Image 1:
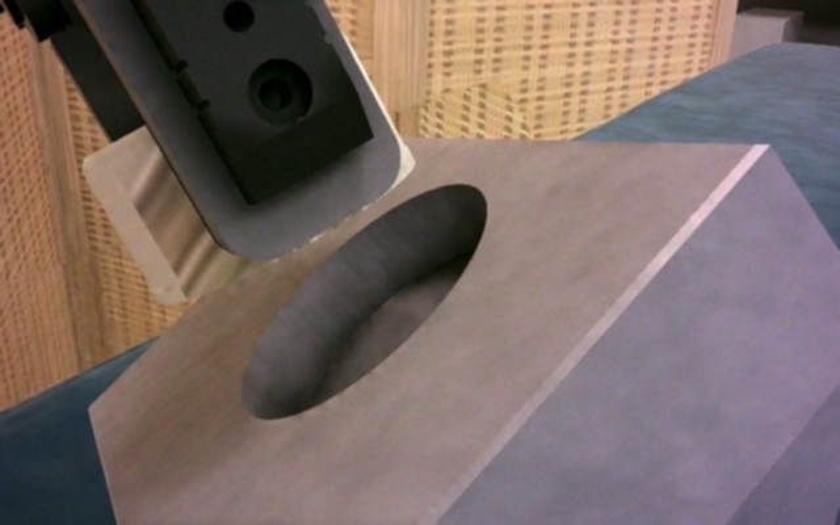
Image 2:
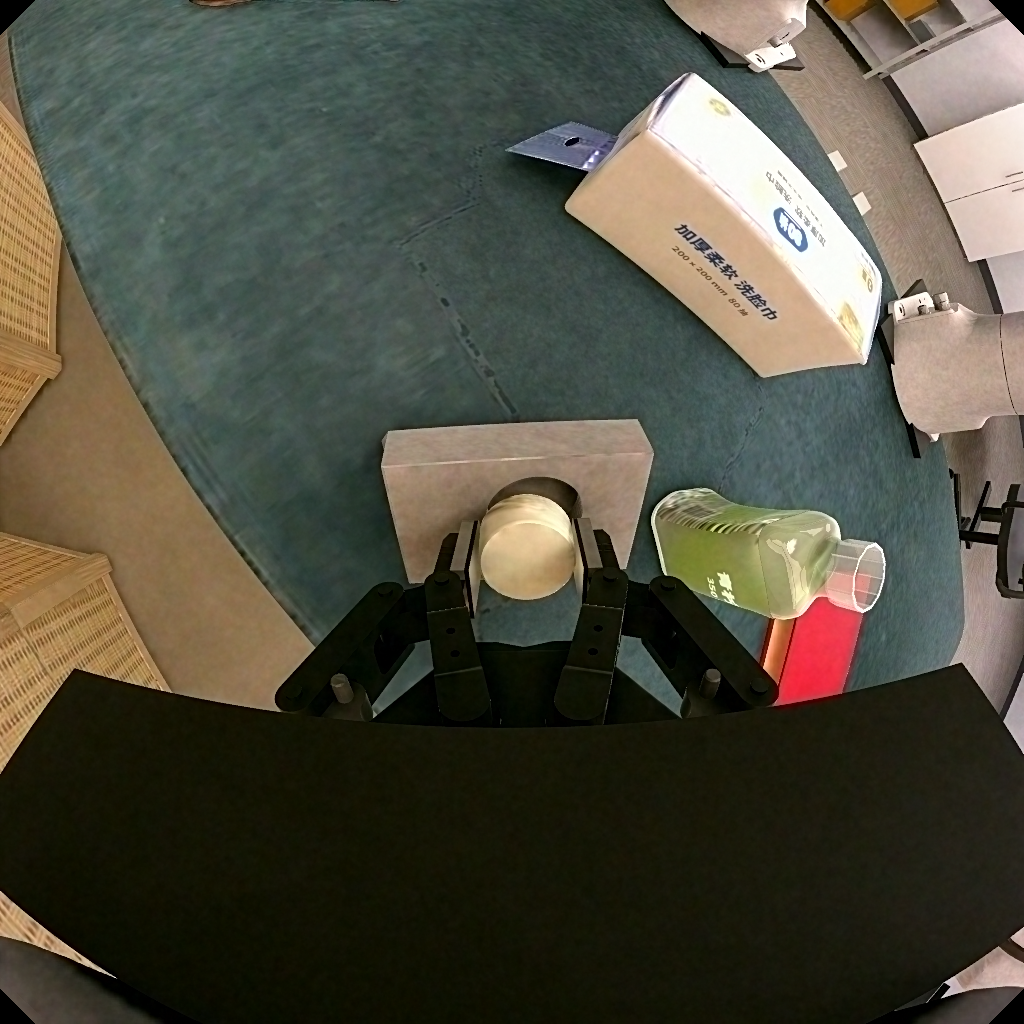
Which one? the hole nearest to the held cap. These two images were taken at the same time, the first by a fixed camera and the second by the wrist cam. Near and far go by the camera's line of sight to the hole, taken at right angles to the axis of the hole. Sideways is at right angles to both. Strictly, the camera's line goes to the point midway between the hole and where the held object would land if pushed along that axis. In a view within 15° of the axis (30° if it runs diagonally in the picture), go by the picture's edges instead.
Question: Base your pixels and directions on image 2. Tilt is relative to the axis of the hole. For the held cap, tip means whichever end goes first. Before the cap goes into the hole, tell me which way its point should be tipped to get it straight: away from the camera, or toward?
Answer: Toward
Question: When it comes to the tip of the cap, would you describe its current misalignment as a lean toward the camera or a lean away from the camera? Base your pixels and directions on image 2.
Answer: Away
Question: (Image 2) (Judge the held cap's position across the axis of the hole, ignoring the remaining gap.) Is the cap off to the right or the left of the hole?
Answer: It's off to the left.
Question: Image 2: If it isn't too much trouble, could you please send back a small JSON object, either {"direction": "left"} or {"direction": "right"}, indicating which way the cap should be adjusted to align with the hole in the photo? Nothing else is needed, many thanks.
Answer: {"direction": "right"}
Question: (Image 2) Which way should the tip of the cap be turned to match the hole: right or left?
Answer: Left
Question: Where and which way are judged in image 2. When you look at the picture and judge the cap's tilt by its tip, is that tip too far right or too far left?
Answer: The tip is too far right.
